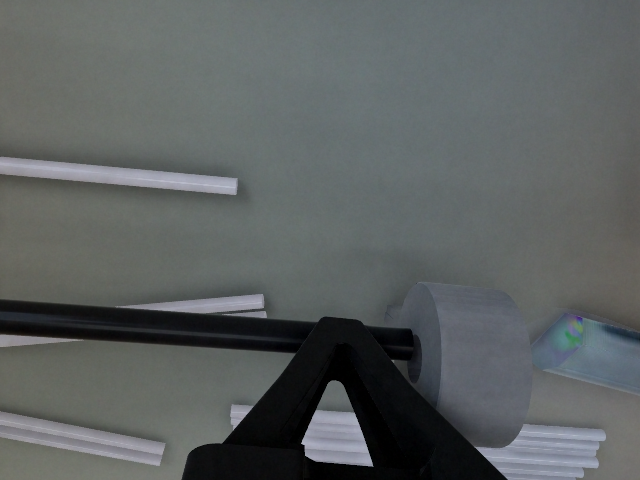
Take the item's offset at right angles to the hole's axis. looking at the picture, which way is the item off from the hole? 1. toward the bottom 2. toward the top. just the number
2

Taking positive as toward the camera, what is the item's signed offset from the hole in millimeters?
-6.2 mm

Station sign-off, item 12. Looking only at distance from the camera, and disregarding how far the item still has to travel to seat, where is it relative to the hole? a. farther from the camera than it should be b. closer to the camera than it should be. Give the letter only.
a

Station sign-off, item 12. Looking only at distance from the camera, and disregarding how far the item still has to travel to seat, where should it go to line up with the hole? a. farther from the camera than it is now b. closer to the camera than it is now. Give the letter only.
b
